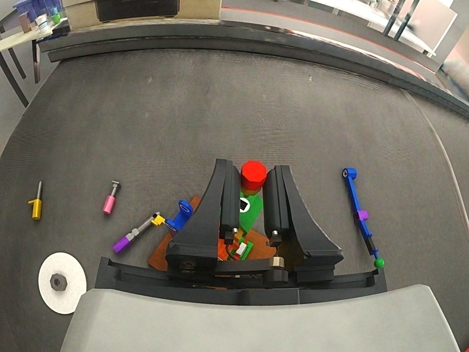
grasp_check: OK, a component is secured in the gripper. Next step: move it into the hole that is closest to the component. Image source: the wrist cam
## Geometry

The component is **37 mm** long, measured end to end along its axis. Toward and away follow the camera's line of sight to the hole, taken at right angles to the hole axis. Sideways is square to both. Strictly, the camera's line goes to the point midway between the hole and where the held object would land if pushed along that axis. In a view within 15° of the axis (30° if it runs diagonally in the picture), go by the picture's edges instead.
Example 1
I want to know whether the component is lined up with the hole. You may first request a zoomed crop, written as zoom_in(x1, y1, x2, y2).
zoom_in(190, 160, 290, 260)
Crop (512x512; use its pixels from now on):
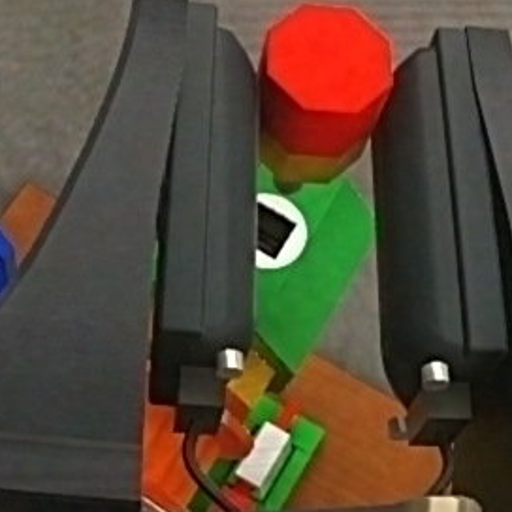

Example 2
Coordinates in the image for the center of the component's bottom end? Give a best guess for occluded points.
(286, 185)

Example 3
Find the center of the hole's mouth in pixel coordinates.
(267, 230)

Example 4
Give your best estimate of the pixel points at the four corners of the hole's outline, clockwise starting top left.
(259, 204), (294, 225), (274, 257), (238, 236)

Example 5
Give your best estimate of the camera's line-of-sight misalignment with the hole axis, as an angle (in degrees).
24

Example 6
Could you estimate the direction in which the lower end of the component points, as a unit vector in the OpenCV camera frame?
[-0.11, 0.51, 0.85]

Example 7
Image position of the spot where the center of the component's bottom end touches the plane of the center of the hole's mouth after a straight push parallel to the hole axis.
(273, 216)

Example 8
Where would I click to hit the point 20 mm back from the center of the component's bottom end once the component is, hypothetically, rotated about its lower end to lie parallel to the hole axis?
(310, 125)

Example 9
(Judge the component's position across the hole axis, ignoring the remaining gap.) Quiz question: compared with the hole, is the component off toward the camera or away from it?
Away from it

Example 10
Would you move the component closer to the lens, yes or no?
Yes

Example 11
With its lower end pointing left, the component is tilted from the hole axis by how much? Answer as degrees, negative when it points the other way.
-2

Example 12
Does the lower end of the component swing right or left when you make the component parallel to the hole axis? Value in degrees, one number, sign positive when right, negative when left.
-2

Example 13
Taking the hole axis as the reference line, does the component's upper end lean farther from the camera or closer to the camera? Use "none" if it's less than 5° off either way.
none

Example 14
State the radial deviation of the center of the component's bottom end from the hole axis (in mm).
2.8
